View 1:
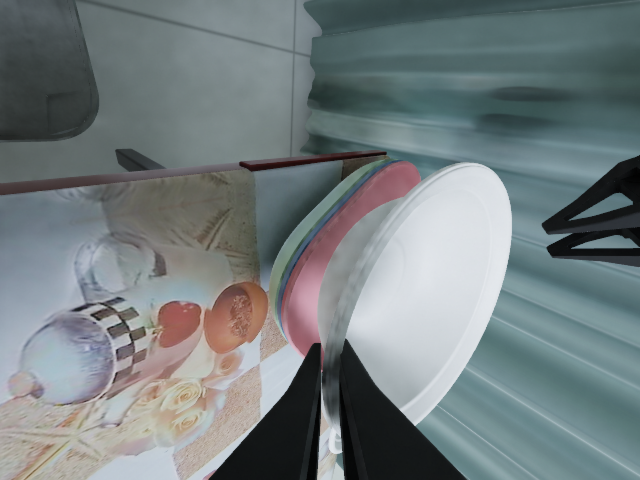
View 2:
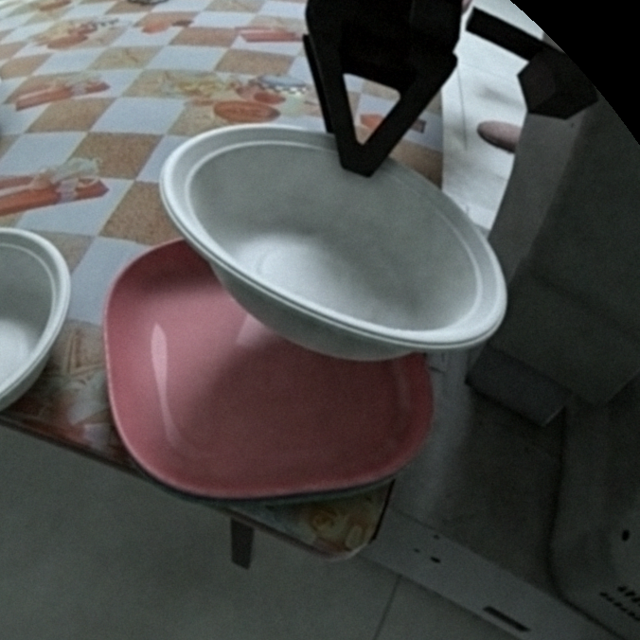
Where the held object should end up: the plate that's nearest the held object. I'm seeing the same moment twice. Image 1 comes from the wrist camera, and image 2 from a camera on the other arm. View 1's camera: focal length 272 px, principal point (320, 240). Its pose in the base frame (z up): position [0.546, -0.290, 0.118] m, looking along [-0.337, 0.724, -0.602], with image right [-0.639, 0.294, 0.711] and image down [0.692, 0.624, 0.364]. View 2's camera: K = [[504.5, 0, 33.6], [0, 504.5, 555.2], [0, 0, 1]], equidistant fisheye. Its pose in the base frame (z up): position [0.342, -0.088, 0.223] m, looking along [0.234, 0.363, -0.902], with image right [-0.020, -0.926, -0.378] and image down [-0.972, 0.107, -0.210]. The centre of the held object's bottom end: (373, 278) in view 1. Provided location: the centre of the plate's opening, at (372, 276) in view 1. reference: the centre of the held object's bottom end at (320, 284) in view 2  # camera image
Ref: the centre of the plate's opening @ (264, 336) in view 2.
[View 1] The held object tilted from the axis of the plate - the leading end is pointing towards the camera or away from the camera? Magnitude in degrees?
away, 12°
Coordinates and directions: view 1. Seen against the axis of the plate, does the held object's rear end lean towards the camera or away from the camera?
towards
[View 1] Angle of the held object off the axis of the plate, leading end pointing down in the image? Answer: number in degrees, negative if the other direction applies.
1
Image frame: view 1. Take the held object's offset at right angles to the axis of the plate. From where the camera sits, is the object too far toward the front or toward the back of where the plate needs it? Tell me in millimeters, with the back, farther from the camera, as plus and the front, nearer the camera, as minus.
-31.8 mm
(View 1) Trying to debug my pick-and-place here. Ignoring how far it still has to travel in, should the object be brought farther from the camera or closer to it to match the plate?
Farther
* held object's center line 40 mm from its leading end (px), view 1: (435, 311)
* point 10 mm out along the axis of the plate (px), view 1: (383, 282)
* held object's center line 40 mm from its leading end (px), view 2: (343, 211)
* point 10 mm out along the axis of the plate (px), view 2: (264, 322)
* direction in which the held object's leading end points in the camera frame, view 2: [0.19, 0.29, 0.94]
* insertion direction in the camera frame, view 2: [0.38, 0.21, 0.90]
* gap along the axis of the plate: 15.5 mm
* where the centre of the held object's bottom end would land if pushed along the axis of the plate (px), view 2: (317, 306)
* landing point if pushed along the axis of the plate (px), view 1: (352, 267)
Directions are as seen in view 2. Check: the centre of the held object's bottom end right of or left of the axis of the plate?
right
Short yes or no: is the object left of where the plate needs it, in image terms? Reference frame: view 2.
No
